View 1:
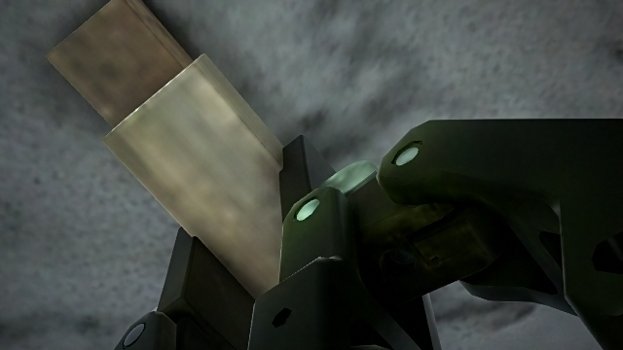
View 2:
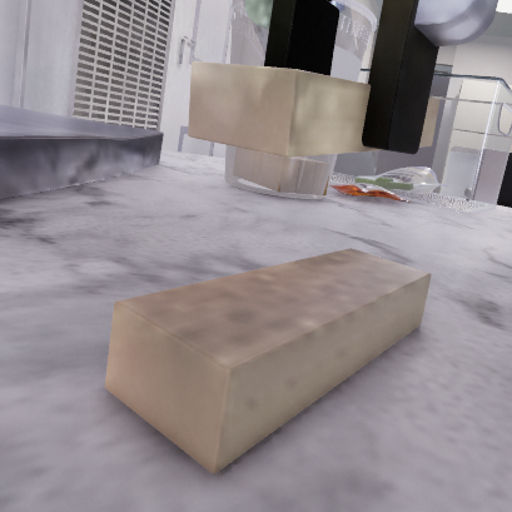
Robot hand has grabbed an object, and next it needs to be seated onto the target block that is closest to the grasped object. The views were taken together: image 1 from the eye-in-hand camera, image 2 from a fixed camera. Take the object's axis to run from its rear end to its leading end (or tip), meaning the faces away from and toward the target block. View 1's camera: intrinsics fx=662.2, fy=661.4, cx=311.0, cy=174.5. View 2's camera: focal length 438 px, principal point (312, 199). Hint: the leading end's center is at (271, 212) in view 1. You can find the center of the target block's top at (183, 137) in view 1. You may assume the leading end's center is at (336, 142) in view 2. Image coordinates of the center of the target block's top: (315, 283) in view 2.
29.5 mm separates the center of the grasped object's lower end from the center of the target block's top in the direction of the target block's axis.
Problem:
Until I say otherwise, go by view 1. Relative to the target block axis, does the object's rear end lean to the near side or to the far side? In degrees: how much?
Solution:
3.9 degrees to the near side
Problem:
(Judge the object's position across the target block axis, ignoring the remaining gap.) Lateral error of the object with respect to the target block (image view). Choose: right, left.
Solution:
Right
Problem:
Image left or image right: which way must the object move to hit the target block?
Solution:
Image left
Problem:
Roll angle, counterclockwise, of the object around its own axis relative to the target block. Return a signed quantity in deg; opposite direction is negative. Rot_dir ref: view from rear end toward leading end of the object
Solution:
1.4
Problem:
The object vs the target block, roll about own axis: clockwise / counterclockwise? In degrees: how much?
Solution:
1.4 degrees counterclockwise
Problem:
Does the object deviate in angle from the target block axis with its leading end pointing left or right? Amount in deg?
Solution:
4.7 degrees right
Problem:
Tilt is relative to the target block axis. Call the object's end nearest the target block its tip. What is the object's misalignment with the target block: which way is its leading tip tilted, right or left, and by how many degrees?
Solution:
Right, 4.7 degrees
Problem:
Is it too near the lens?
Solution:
No
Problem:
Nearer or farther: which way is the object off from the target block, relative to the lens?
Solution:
Farther
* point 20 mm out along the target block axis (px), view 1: (174, 166)
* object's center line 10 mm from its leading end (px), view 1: (268, 229)
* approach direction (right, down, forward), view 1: [-0.07, -0.40, 0.91]
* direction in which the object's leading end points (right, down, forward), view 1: [0.00, -0.33, 0.95]
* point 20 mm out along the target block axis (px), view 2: (331, 189)
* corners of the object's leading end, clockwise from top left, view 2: (186, 136), (360, 135), (432, 146), (287, 158)
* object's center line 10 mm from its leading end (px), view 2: (341, 103)
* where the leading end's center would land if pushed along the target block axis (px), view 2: (316, 253)
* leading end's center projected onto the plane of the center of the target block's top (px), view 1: (269, 163)
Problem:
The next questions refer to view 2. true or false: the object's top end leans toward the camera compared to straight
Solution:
true
